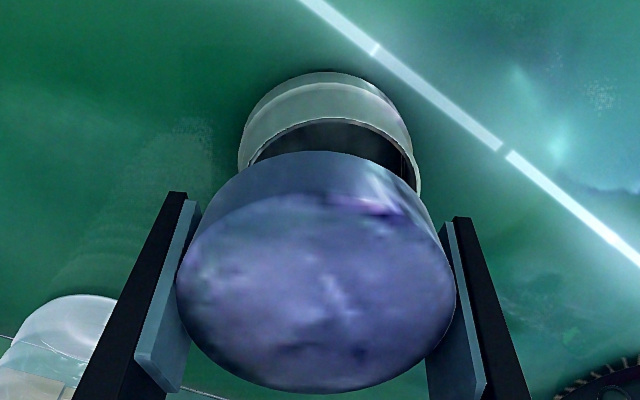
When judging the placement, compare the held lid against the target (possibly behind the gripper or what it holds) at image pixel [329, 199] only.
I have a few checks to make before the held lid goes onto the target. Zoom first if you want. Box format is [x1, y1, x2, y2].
[120, 10, 490, 380]
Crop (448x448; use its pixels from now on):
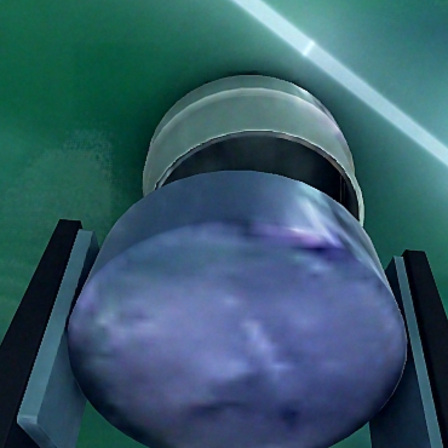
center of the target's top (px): (253, 229)
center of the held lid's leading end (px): (238, 299)
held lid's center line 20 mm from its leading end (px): (236, 371)
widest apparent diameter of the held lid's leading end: 287 px
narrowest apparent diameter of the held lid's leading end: 221 px
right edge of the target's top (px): (364, 219)
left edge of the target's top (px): (142, 238)
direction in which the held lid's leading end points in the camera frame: [0.01, -0.54, 0.84]
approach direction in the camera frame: [-0.05, -0.59, 0.81]
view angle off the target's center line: 36°
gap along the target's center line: 25.4 mm
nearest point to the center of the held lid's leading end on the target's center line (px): (261, 297)
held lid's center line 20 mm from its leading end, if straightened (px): (242, 375)
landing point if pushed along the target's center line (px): (234, 230)
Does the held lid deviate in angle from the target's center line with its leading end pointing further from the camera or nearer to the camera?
further
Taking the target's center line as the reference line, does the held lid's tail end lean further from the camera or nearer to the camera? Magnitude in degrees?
nearer, 4°
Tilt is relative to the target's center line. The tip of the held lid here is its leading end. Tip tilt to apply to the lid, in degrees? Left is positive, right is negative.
+3°
